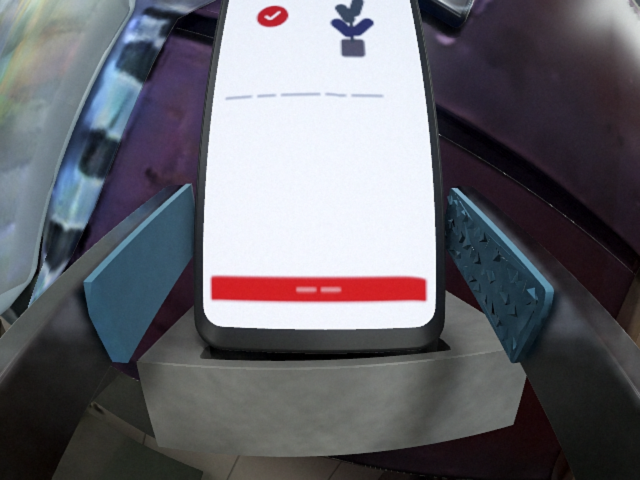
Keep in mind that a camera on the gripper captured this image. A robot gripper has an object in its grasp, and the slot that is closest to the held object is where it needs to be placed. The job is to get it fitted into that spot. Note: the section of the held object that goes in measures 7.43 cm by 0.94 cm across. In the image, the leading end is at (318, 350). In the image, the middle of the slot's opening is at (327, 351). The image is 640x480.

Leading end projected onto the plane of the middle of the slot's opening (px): (319, 353)
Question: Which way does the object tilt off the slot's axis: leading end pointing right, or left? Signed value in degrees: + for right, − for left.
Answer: -0.2
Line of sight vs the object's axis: 74.3°
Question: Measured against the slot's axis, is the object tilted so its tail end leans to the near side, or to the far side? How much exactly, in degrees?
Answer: 9.7° to the far side
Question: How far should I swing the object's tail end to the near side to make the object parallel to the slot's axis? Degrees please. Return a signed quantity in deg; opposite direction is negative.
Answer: 9.7
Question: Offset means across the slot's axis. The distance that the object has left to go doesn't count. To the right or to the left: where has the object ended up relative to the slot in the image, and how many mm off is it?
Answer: To the left, 2.6 mm
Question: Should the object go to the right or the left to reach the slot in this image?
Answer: The right
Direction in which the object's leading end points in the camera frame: [0.00, 1.00, -0.06]
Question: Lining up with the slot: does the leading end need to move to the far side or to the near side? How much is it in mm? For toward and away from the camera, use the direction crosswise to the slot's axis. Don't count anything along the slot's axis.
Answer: 1.7 mm to the far side
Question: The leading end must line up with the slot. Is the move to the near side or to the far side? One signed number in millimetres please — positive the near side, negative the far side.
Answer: -1.7
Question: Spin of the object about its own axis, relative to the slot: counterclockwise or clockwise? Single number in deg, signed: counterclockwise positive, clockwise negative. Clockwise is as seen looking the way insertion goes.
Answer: -4.1
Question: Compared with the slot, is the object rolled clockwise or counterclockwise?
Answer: Clockwise
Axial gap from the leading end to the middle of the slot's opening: 1.0 mm
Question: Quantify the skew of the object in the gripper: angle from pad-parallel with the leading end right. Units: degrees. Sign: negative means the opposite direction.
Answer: 0.3
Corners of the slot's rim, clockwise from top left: (207, 343), (438, 336), (452, 349), (198, 358)
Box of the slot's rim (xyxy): [198, 336, 452, 358]
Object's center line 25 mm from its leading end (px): (318, 266)
